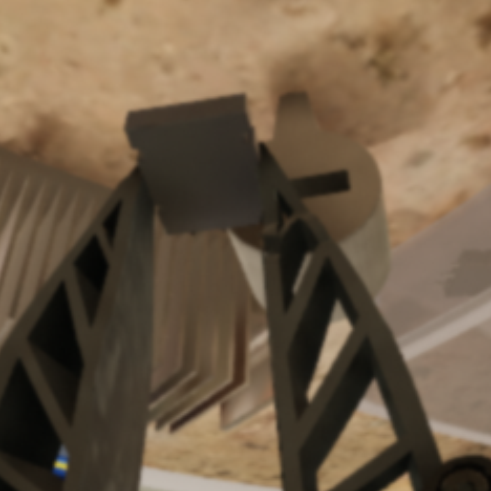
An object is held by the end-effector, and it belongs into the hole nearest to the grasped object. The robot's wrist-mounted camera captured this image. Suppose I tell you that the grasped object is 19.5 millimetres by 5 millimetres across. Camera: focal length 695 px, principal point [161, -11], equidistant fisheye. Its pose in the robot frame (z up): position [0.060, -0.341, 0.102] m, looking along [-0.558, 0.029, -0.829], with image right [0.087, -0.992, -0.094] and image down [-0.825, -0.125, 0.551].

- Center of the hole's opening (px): [299, 188]
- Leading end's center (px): [222, 230]
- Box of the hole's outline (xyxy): [250, 169, 350, 206]
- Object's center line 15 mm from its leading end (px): [204, 172]
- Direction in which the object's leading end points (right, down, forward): [0.26, 0.86, 0.43]
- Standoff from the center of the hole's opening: 8.7 mm
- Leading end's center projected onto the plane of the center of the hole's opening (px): [233, 257]

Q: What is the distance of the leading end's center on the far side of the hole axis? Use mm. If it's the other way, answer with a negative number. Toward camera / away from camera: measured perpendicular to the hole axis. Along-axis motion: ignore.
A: -11.2

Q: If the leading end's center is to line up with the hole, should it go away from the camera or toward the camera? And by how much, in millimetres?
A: 11.2 mm away

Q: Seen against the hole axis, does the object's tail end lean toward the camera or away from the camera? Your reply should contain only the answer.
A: Away

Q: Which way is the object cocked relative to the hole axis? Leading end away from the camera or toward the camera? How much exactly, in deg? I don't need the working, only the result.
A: 5 degrees toward

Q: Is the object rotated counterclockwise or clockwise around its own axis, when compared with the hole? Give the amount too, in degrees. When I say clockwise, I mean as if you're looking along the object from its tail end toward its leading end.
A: 1 degree counterclockwise

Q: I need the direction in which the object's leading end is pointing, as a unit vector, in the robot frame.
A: [-0.93, -0.36, 0.09]

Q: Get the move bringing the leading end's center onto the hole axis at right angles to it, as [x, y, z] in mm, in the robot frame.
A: [5.1, -12.2, -14.7]

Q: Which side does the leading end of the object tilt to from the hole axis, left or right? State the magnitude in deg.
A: 3 degrees left

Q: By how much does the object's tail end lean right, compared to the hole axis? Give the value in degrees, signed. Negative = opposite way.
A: 3

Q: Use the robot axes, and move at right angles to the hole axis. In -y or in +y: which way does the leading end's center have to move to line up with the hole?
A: -y
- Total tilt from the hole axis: 5 degrees
